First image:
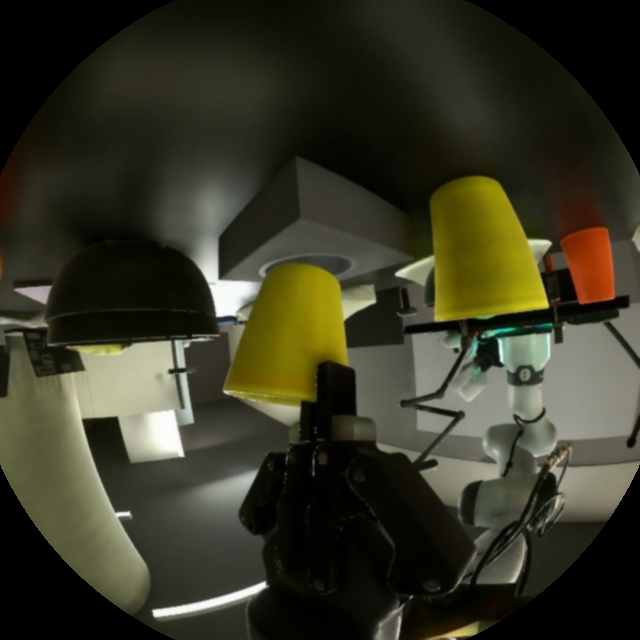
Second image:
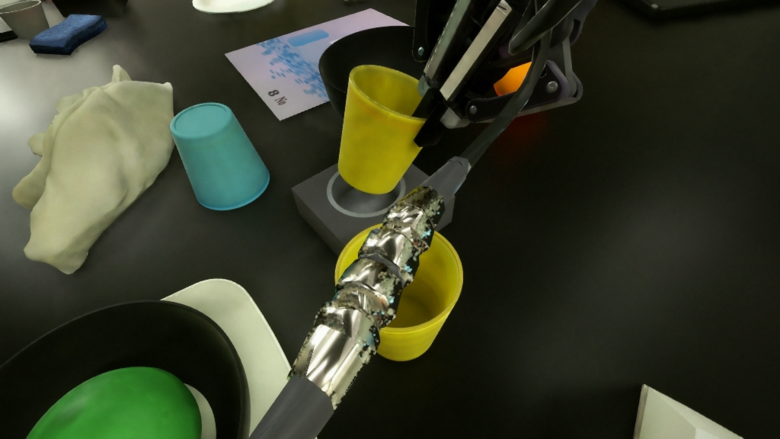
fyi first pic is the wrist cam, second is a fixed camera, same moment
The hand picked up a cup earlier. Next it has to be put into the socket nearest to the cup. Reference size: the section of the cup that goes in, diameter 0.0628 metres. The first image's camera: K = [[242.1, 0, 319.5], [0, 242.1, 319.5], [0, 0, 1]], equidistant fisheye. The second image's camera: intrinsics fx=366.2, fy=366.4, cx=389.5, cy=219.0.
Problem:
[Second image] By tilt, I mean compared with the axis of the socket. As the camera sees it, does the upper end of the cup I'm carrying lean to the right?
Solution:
Yes
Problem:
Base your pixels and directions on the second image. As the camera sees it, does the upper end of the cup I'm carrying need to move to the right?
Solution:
No
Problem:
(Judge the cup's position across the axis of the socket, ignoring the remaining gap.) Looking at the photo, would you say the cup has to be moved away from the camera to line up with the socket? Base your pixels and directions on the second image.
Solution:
No
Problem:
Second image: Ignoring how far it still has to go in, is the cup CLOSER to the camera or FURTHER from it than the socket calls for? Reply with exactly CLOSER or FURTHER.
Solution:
FURTHER
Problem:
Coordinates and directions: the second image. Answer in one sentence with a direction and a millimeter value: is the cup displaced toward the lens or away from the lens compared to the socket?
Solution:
It is displaced 4.9 mm away from the lens.
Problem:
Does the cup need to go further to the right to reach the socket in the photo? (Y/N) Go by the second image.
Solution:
N
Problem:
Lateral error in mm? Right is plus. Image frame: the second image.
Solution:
2.3 mm
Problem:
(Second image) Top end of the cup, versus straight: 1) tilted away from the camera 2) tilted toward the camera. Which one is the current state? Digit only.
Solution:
1
